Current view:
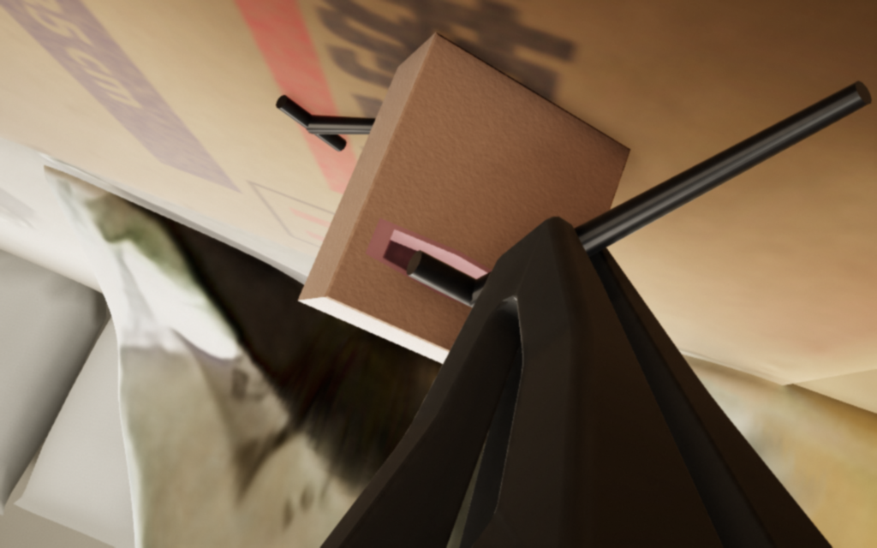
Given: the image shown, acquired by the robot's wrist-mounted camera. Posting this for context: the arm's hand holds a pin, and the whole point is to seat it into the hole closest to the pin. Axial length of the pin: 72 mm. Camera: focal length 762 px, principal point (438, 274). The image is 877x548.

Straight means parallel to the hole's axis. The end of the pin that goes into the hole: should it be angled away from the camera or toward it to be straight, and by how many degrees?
Away from the camera, 13°

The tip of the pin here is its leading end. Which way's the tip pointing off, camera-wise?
Toward the camera.

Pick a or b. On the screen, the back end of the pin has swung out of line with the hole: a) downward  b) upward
b

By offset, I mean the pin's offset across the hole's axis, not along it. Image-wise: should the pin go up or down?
Up

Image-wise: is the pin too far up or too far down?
Too far down

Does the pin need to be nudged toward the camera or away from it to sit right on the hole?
Away from it

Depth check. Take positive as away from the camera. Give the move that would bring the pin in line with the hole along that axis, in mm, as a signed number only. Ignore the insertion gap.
+7.5
